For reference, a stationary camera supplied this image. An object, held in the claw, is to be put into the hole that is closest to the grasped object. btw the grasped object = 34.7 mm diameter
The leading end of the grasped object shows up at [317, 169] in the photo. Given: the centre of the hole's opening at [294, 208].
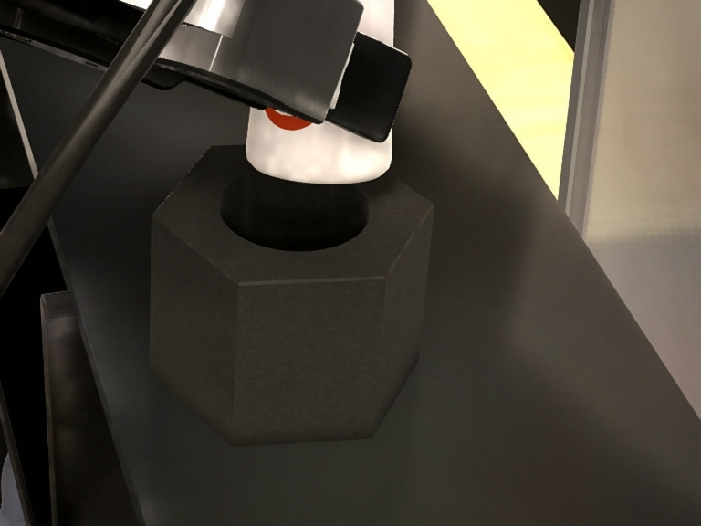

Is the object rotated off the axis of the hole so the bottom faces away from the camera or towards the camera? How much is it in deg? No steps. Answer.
towards, 18.2°
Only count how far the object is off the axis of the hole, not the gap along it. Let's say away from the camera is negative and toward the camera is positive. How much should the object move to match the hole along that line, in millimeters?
+2.9 mm
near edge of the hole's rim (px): [291, 251]
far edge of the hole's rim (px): [297, 167]
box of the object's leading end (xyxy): [248, 151, 386, 187]
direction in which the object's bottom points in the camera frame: [-0.06, 0.96, 0.29]
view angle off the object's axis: 75.7°
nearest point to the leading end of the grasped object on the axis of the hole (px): [296, 174]
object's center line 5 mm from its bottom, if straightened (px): [318, 151]
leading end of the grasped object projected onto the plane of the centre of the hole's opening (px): [315, 202]
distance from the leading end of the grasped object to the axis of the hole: 5.7 mm
